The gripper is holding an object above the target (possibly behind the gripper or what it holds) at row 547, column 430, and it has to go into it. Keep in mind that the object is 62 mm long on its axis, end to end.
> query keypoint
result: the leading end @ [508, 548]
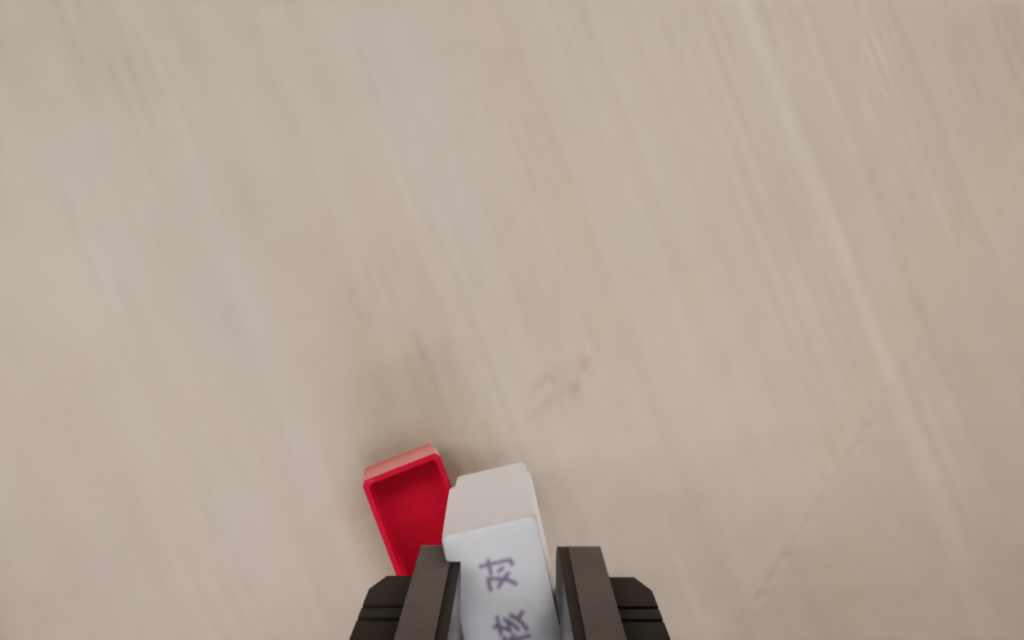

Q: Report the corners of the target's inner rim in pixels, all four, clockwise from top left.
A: [366, 484], [435, 457], [493, 609], [424, 638]

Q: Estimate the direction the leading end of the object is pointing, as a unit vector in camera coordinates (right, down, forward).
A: [-0.01, 0.03, 1.00]

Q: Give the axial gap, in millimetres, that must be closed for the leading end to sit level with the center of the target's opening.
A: Unclear when looking along the axis: probably 0 to 7 mm. A look from the side would help.

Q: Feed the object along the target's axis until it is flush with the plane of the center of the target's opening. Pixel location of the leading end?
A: [505, 544]

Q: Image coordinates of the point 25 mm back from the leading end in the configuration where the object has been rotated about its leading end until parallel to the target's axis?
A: [526, 577]

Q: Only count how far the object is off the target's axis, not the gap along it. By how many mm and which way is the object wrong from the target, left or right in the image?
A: 16.3 mm right

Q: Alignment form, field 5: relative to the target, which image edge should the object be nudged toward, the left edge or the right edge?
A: Left edge

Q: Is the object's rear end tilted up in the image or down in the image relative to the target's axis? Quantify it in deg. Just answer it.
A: 0.3 degrees up

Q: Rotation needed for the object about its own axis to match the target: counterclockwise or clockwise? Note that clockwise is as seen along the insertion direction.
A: counterclockwise

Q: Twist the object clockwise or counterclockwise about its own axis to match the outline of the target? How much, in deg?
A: 7.8 degrees counterclockwise

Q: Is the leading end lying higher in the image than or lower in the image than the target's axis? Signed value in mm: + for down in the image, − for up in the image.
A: -0.2

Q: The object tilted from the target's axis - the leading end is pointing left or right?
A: right

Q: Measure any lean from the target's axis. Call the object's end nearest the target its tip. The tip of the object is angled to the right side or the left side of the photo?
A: It is angled to the right side.
